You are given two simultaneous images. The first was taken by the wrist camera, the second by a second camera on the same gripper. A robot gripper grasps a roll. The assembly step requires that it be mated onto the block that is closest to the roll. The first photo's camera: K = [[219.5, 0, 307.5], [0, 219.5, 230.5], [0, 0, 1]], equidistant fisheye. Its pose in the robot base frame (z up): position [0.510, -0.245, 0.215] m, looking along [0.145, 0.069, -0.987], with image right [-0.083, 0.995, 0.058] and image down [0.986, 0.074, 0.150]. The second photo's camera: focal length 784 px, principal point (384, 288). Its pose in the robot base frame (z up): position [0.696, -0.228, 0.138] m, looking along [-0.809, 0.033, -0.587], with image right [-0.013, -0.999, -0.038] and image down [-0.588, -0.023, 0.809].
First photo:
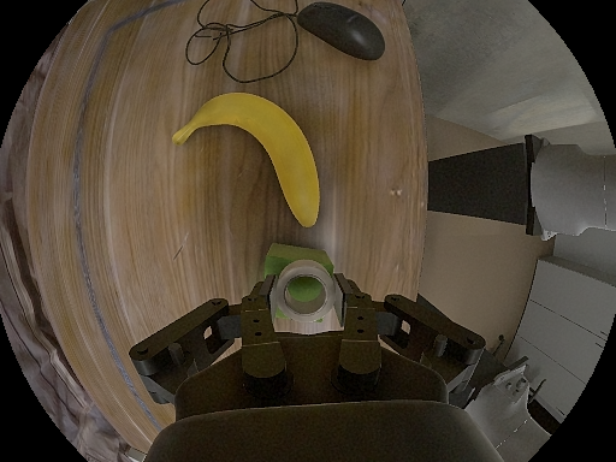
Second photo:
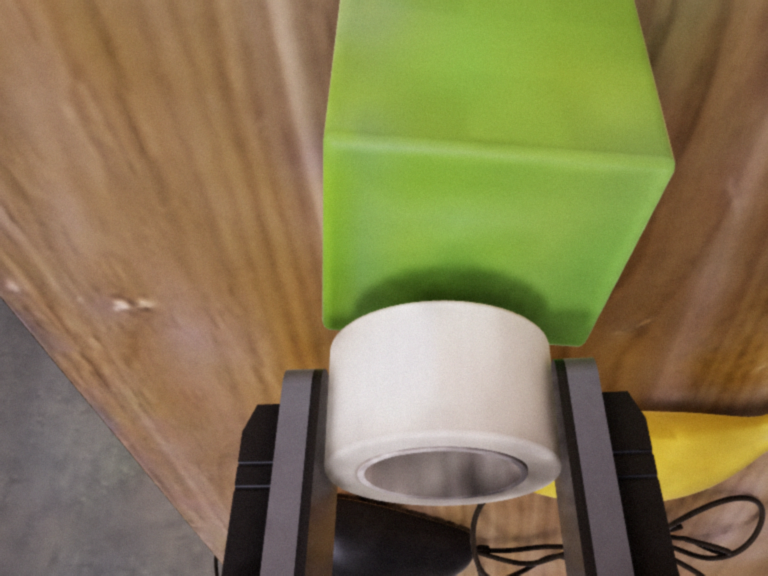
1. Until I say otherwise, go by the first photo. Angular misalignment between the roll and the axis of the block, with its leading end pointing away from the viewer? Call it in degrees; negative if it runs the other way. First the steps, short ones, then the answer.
If it were straight, the roll would be seen about 23° from end-on
It's seen about 17° from end-on
Its back end leans 23 - 17 = 6° toward the viewer, so its leading end points away from the viewer
Answer: 6
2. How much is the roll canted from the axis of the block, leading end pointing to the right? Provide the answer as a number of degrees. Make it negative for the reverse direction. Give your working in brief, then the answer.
Leading end at (304, 285)
20 mm back along its center line: (305, 294)
If it were straight, that would be at (306, 296)
The difference has a component of 0.4 px to the left
At about 1.52 px/mm, that's 0.4 / 1.52 = 0.3 mm
Its back end leans asin(0.3 / 20) = 1° that way, so its leading end points to the right
Answer: 1
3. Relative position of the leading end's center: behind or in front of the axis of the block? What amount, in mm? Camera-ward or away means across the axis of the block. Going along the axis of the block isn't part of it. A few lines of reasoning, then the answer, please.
The first photo: leading end at (304, 285), block at (295, 292)
The second photo: leading end at (438, 352), block at (474, 262)
Let g be the gap along the axis, d the offset away from the first photo's camera, and s the offset to the right in the first photo
s ≈ 7.4 mm
In the first photo it looks -5.2 mm out along the axis: 0.42 g + 0.91 d - 0.04 s = -5.2
In the second photo it looks 16.2 mm out along the axis: 0.79 g - 0.61 d + 0.01 s = 16.2
Solving: g = 12.0 mm, d = -10.9 mm
Answer: 10.9 mm in front
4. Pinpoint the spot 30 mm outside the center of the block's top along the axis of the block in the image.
(295, 310)
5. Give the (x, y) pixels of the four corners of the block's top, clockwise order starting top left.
(265, 255), (335, 265), (322, 323), (259, 315)
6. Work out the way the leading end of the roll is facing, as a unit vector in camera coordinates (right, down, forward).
[-0.04, -0.05, 1.00]
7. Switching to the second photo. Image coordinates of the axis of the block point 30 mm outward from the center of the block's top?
(480, 413)
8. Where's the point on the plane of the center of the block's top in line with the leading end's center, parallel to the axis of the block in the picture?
(438, 299)
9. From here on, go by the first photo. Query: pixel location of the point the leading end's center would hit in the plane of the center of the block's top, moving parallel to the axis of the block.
(304, 279)
